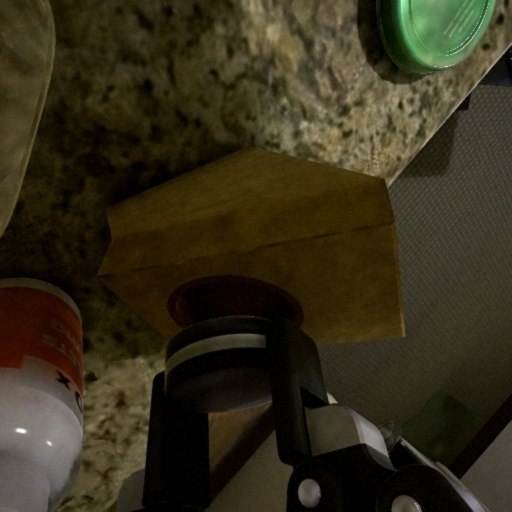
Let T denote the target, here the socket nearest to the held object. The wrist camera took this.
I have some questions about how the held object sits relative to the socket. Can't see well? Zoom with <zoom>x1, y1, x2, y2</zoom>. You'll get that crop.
<zoom>100, 210, 320, 430</zoom>
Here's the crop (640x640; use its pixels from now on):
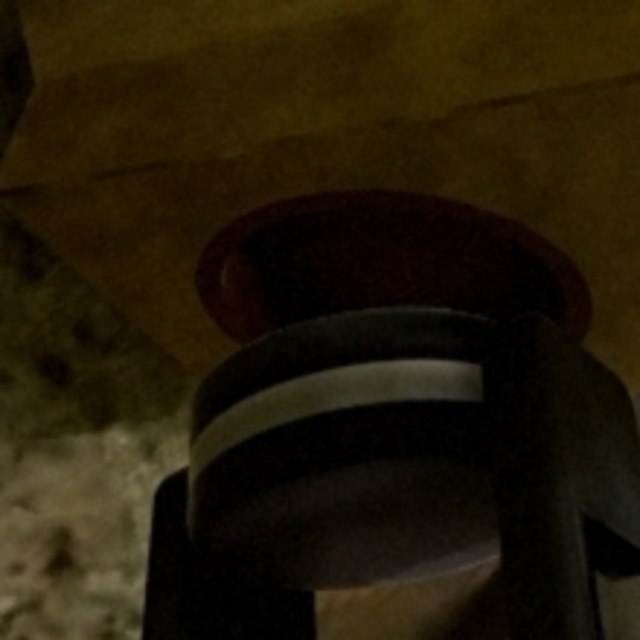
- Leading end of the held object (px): (372, 398)
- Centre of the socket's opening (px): (394, 307)
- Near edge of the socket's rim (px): (406, 208)
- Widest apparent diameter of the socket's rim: 347 px
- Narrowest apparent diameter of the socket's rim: 176 px
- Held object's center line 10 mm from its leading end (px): (381, 484)
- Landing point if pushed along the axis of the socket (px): (384, 298)
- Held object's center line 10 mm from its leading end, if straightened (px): (362, 485)
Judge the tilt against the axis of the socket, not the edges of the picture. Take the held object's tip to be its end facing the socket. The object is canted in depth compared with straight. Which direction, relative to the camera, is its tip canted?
Away from the camera
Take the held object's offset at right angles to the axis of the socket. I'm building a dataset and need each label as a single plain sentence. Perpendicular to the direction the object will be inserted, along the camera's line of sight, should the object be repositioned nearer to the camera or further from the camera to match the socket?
It should be repositioned further from the camera.
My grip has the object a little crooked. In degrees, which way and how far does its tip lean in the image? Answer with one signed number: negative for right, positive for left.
11.7°
